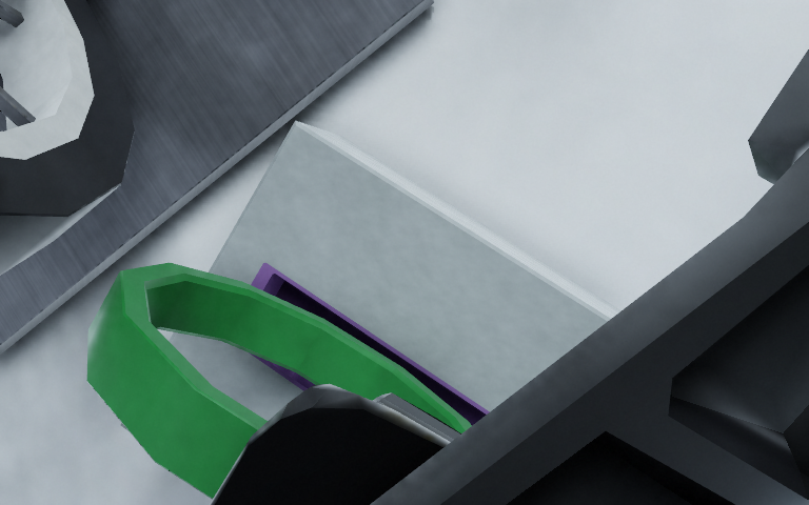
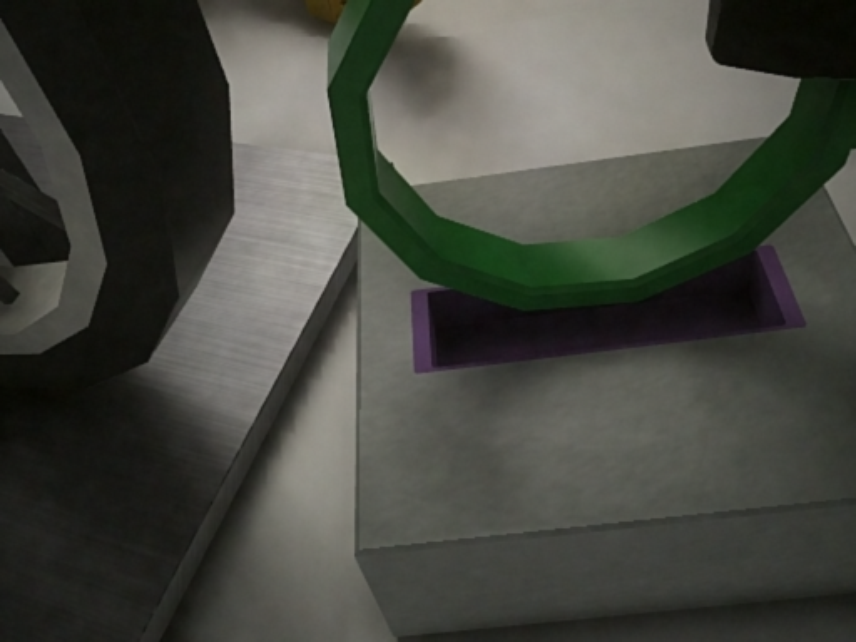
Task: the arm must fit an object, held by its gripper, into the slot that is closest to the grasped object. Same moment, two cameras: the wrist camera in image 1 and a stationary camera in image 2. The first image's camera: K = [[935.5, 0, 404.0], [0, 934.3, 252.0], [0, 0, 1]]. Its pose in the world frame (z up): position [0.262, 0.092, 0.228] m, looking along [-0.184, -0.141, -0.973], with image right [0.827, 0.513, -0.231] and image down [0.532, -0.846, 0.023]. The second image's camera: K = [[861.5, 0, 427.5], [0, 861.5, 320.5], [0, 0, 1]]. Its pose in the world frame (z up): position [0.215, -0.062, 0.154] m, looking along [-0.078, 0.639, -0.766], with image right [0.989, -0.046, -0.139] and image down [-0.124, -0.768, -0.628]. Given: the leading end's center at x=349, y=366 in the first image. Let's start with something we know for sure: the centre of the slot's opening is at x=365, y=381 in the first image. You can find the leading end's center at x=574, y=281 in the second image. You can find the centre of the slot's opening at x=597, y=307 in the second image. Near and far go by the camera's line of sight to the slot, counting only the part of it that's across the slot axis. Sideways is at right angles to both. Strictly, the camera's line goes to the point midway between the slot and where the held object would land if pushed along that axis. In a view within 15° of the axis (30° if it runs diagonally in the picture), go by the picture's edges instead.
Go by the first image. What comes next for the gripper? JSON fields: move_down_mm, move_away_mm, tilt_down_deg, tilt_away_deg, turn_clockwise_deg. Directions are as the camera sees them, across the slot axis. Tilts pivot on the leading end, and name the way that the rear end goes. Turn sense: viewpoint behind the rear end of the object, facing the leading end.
{"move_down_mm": 4.3, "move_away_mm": 0.1, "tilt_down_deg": -4, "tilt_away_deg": 3, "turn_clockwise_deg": 1}
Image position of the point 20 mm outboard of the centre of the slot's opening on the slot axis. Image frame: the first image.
x=337, y=397
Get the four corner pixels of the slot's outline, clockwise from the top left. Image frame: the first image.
x=273, y=272, x=504, y=426, x=460, y=494, x=234, y=338
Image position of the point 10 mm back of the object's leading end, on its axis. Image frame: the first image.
x=339, y=375
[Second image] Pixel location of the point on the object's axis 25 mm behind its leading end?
x=587, y=168
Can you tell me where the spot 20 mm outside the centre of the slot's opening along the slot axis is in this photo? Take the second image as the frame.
x=599, y=226
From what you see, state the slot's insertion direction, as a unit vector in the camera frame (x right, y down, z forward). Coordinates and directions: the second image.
[0.14, 0.63, 0.77]
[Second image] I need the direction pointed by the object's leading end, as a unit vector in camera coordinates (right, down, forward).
[0.05, 0.65, 0.76]
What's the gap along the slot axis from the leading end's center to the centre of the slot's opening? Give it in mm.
5 mm
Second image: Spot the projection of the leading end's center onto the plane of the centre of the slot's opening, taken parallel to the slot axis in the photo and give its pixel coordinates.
x=574, y=301
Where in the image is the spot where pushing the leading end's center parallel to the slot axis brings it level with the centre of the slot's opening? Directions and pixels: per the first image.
x=356, y=363
